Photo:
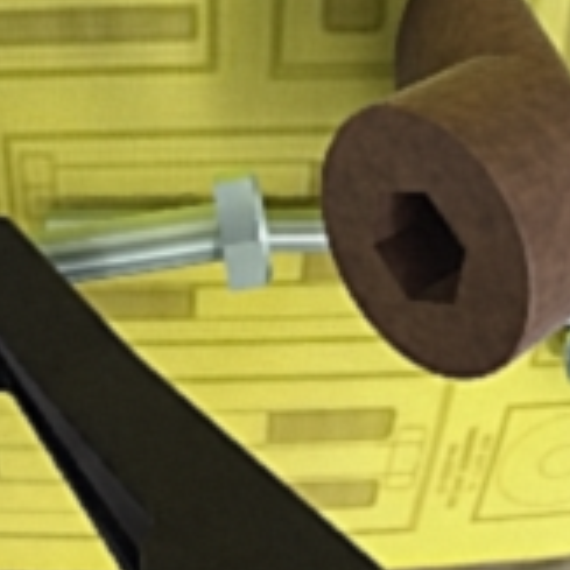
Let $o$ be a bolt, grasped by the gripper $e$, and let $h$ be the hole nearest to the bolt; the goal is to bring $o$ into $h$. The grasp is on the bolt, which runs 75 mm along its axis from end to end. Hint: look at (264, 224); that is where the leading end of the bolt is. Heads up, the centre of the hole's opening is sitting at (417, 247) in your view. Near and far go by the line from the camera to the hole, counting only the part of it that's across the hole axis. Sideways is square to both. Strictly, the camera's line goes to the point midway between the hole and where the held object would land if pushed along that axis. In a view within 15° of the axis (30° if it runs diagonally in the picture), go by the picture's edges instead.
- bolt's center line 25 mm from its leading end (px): (60, 256)
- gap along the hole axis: 13 mm
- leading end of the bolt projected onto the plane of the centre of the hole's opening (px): (344, 185)
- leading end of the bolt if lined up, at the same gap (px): (337, 292)
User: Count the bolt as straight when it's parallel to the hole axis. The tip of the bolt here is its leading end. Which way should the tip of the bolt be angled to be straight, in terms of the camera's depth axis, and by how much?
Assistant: Away from the camera, 30°
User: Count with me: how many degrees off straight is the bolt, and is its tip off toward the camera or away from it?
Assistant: 30 degrees, toward the camera.
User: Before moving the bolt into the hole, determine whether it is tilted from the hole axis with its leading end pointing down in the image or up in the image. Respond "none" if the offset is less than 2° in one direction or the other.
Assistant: down
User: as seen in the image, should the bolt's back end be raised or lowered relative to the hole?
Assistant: it should be lowered.
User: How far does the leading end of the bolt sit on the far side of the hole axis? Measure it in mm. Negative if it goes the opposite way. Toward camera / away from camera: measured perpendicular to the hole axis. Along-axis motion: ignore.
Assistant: 7
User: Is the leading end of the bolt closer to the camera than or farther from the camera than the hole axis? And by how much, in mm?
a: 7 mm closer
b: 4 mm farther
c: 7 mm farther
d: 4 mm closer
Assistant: c
